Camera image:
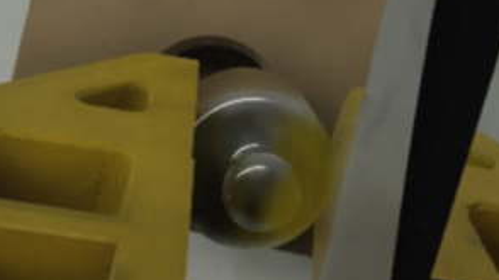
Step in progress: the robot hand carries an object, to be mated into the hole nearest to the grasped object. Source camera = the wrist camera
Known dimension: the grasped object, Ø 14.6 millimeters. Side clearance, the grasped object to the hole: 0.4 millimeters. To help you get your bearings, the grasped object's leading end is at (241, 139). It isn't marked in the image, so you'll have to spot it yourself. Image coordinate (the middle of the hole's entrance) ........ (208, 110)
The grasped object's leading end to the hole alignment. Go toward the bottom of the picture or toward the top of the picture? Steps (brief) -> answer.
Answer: Leading end at (241, 139), hole at (208, 110)
Gap along the axis ≈ 5.7 mm
Pushed straight in, it lands at (241, 139)
Its miss has a component of 29.2 px toward the bottom of the picture
Scale that way ≈ 9.81 px/mm
Offset = 29.2 / 9.81 = 3.0 mm
Final answer: up

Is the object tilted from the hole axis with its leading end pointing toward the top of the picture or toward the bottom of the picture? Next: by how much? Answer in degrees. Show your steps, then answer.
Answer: Leading end at (241, 139)
20 mm back along its center line: (261, 194)
If it were straight, that would be at (242, 138)
The difference has a component of 56.0 px toward the bottom of the picture
At about 12.21 px/mm, that's 56.0 / 12.21 = 4.6 mm
Its tail end leans asin(4.6 / 20) = 13° that way, so its leading end points toward the top of the picture
Final answer: up, 13°

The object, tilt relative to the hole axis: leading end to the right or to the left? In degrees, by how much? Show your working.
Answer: Leading end at (241, 139)
20 mm back along its center line: (261, 194)
If it were straight, that would be at (242, 138)
The difference has a component of 19.4 px to the right
At about 12.16 px/mm, that's 19.4 / 12.16 = 1.6 mm
Its tail end leans asin(1.6 / 20) = 5° that way, so its leading end points to the left
Final answer: left, 5°

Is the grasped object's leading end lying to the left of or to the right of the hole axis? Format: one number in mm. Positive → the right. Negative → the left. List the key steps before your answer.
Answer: Leading end at (241, 139), hole at (208, 110)
Gap along the axis ≈ 5.7 mm
Pushed straight in, it lands at (241, 139)
Its miss has a component of 32.9 px to the right
Scale that way ≈ 9.8 px/mm
Offset = 32.9 / 9.8 = 3.4 mm
Final answer: +3.4

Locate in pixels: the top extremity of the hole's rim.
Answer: (209, 35)

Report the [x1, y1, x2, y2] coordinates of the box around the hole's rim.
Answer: [134, 36, 283, 185]

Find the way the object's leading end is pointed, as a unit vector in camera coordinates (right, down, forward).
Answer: [-0.12, -0.15, 0.98]
